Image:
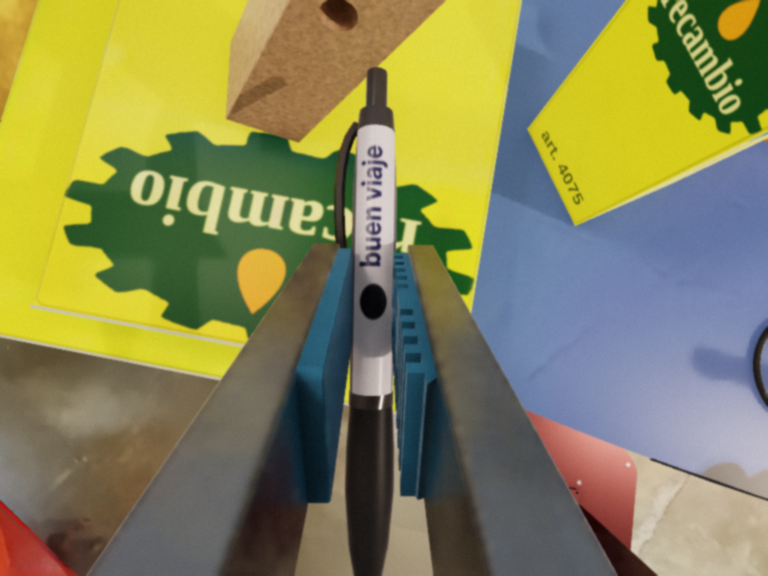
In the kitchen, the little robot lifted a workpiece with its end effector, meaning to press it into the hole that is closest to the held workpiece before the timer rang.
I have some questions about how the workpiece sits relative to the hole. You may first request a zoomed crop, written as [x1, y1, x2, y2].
[270, 0, 490, 220]
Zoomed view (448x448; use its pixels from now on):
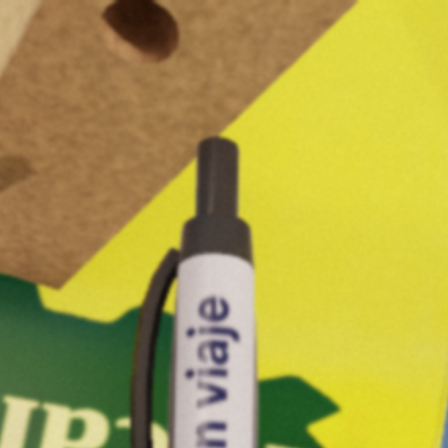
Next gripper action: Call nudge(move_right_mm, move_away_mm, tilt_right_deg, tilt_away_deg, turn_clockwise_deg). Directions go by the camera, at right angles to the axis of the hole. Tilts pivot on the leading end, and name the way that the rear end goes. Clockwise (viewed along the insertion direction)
nudge(-9.8, -2.4, -1, -3, 0)
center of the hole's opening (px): x=139, y=32
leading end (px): x=218, y=150
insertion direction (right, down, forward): [0.02, -1.00, 0.09]
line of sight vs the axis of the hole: 48.2°
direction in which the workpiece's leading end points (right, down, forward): [0.02, -1.00, 0.04]
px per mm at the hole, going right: 8.6
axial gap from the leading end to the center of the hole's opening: 12.1 mm
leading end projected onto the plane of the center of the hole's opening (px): x=220, y=57
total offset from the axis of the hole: 10.1 mm
